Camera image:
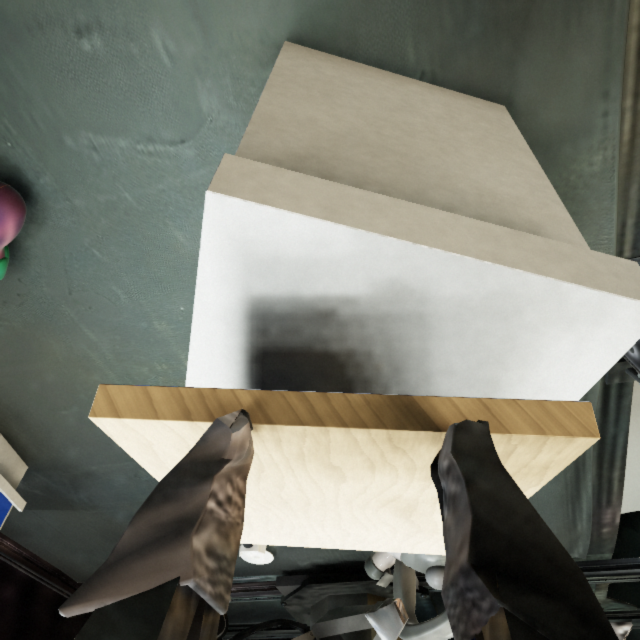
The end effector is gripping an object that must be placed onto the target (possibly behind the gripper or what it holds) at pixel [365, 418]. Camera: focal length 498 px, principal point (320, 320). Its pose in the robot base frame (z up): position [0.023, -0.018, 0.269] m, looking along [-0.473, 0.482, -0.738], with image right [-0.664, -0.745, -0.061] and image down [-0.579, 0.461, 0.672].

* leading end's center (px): (339, 485)
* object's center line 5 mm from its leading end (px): (339, 503)
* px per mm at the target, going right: 3.1
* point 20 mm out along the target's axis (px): (365, 473)
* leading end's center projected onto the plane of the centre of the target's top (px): (342, 415)
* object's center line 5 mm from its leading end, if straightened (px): (339, 502)

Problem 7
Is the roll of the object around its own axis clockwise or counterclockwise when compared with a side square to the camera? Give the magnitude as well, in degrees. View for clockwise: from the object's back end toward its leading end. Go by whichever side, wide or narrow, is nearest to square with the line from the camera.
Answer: counterclockwise, 1 degree

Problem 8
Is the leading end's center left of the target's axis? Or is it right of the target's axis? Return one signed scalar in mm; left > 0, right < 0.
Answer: 7.3

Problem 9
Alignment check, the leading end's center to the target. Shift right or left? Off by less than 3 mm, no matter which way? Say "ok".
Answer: right

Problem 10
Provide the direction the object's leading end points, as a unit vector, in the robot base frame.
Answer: [0.18, -0.16, -0.97]

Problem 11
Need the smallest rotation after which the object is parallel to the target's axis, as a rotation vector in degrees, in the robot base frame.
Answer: [9, 11, 0]

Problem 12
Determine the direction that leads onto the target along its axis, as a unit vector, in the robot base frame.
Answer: [0.00, 0.00, -1.00]

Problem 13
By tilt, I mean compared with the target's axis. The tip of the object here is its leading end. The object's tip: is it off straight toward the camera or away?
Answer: Toward, by 14°.

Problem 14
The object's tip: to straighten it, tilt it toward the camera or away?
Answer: Away, by 14°.

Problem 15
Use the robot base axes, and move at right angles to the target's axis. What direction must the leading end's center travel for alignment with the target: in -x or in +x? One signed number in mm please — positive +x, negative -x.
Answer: -5.6

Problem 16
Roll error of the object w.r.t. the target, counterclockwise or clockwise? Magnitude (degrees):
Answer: counterclockwise, 16 degrees
